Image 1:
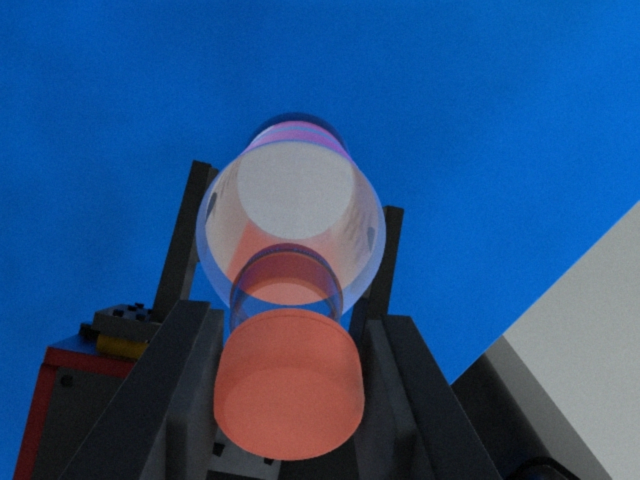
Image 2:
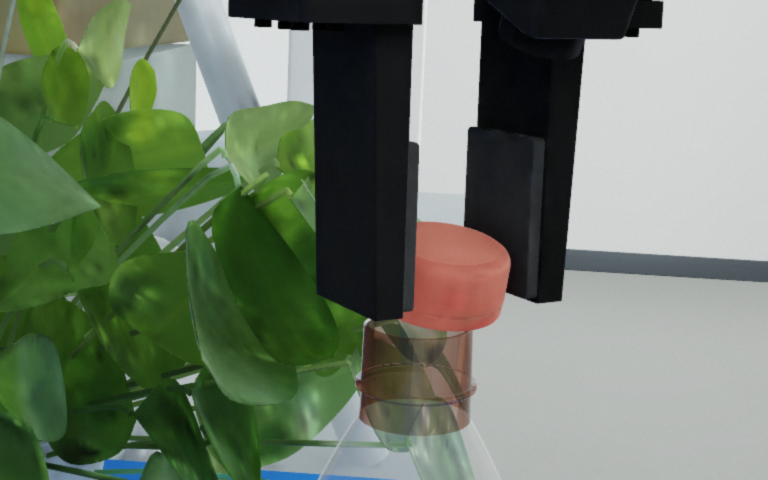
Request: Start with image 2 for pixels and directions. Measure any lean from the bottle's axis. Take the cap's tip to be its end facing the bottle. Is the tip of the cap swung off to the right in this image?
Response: No.

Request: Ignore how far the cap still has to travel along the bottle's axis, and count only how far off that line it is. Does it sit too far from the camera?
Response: No.

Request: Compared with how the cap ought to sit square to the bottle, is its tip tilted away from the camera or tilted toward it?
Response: Away from the camera

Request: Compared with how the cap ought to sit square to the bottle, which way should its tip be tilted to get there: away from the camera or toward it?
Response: Toward it

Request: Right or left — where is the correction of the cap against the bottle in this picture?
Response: Left

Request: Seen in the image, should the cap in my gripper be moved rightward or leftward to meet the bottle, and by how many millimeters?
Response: Leftward, 3.9 mm
